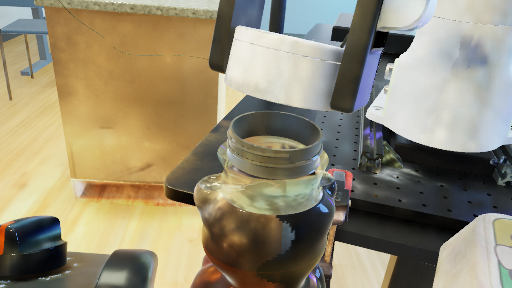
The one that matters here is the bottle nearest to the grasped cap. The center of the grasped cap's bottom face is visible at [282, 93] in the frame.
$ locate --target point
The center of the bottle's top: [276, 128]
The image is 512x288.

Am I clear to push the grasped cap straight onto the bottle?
Not yet. Tilt the grasped cap's back end 7 degrees left and 11 degrees to the near side, pivoting on its leading end. Then slide it straight on.

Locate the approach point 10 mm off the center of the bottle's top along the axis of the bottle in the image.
[279, 102]

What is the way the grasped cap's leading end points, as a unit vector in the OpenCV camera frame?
[-0.21, 0.94, 0.28]

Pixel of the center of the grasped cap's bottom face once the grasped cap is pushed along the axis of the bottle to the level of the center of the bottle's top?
[278, 127]

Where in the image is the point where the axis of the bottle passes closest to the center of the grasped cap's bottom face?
[279, 94]
